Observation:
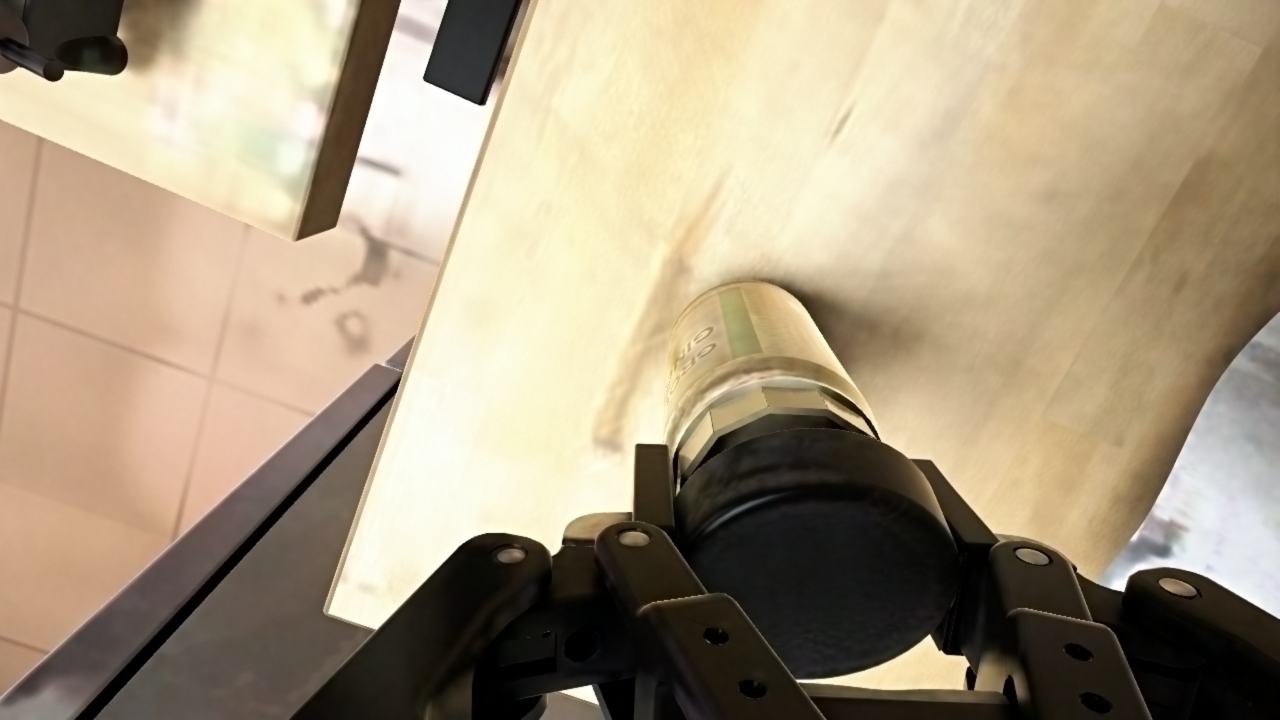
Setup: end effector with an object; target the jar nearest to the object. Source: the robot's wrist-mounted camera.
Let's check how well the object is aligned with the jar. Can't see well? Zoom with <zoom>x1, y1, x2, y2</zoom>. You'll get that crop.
<zoom>660, 250, 1060, 650</zoom>
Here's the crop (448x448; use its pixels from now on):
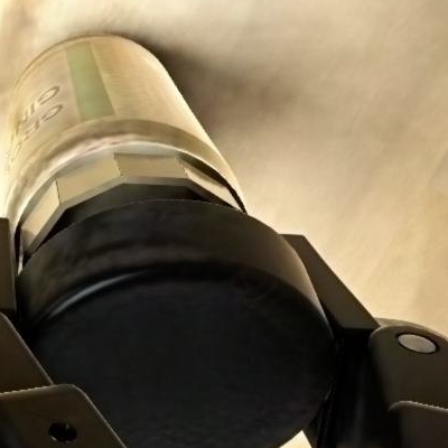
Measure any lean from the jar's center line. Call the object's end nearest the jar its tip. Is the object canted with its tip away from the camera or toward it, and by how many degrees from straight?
Tip toward the camera, 14.0°
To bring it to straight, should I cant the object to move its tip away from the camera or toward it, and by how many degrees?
Tip away from the camera, 14.0°
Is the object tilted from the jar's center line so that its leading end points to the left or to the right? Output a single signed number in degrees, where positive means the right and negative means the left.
5.0
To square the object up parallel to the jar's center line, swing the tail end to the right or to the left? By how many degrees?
Right, 5.0°
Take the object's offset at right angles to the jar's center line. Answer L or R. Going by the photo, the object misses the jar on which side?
R
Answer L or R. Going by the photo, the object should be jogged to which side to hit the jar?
L
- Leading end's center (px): [156, 313]
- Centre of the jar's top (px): [141, 290]
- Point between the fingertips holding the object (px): [129, 268]
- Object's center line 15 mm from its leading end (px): [171, 385]
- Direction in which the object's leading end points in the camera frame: [0.02, -0.54, 0.84]
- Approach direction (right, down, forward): [0.02, -0.30, 0.95]
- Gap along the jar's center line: 8 mm
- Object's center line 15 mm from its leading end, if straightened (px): [173, 365]
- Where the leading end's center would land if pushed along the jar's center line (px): [148, 289]
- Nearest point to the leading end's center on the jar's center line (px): [149, 314]
